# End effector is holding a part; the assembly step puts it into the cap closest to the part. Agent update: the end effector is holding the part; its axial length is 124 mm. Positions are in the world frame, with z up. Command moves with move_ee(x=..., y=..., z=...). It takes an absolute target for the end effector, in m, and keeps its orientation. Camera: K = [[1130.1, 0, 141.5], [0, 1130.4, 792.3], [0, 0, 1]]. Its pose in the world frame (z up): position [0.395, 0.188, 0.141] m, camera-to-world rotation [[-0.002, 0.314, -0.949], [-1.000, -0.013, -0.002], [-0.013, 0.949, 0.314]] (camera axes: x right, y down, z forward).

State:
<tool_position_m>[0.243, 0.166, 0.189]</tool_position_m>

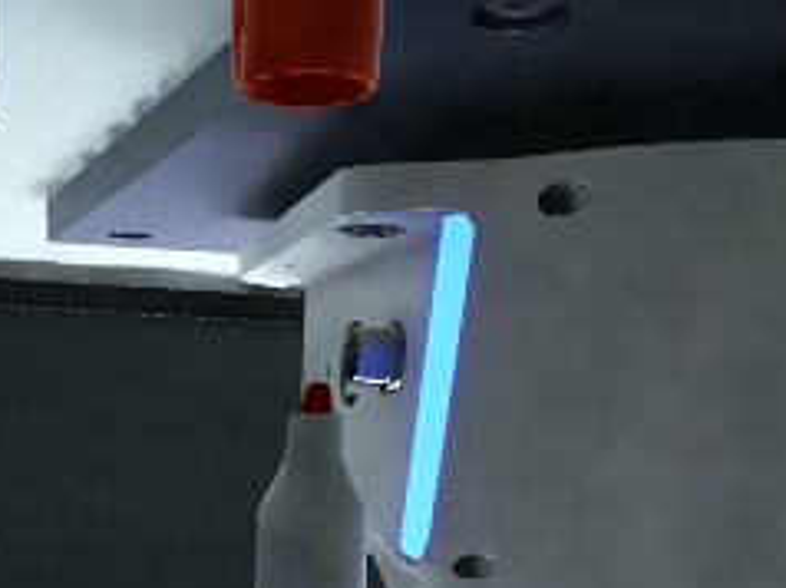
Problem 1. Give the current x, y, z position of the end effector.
[0.243, 0.166, 0.189]
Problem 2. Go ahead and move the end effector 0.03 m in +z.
move_ee(x=0.243, y=0.166, z=0.219)
